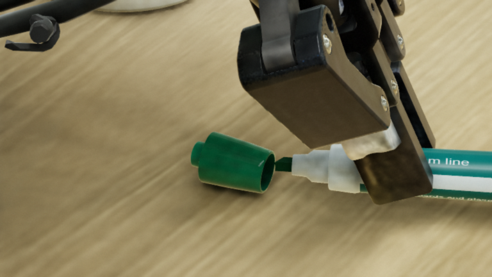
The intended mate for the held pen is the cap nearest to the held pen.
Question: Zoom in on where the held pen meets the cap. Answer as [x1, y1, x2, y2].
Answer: [240, 100, 370, 230]
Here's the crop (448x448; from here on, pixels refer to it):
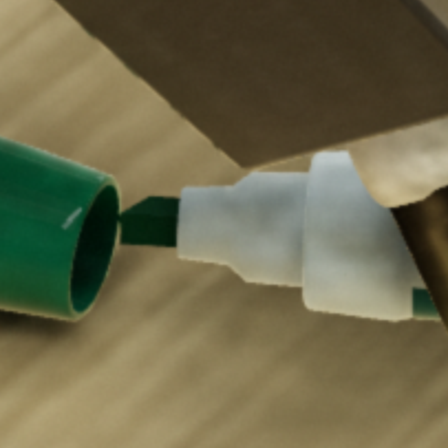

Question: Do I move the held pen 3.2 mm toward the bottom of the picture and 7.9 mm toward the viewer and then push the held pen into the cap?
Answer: Not yet. That move goes the wrong way. Swing the held pen's back end 11 degrees toward the bottom of the picture and 10 degrees toward the viewer, pivoting on its leading end. Move the held pen 3.2 mm toward the bottom of the picture and 7.9 mm away from the viewer. Then slide it straight in.
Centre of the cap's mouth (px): [94, 248]
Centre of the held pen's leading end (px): [121, 222]
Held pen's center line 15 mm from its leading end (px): [268, 231]
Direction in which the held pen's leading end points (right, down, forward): [-0.99, -0.06, 0.12]
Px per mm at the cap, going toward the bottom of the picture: 9.7
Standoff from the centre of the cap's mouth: 4.3 mm
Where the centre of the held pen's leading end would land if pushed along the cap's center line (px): [81, 212]
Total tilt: 15 degrees
